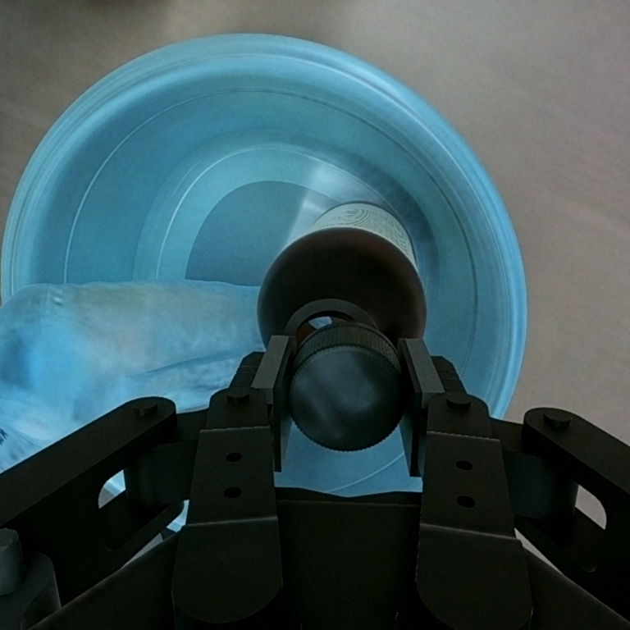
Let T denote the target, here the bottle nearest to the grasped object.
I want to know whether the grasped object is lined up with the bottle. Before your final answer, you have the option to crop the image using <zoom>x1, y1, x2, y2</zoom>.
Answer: <zoom>240, 260, 460, 480</zoom>
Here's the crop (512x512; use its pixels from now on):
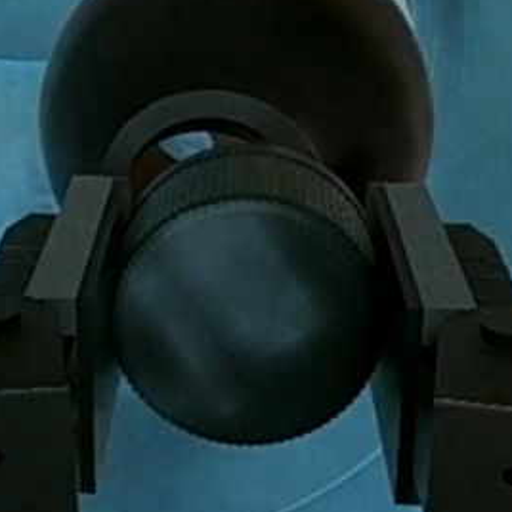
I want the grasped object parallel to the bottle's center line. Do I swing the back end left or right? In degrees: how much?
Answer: left, 4°
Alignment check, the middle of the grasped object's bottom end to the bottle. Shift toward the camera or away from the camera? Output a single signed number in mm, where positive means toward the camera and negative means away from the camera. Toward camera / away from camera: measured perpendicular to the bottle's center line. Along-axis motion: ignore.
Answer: -2
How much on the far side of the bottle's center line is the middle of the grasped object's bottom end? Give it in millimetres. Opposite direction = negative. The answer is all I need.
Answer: -2
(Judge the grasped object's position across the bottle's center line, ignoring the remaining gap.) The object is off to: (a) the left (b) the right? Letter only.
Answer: b
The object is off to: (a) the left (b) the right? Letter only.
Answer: b
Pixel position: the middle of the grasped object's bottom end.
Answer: (247, 264)
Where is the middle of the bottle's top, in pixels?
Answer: (211, 203)
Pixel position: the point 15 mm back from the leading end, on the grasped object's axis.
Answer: (246, 318)
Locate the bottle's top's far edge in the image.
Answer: (185, 306)
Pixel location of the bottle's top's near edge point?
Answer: (238, 94)
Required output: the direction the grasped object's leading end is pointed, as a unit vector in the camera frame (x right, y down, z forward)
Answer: [0.06, -0.29, 0.96]
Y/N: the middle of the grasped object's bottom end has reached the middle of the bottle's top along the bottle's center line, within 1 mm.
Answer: no
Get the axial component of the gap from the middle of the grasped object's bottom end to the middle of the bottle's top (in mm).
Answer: 23 mm
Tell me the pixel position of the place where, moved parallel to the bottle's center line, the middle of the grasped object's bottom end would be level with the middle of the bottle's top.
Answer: (260, 200)
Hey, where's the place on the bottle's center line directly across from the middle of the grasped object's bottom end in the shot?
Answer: (191, 268)
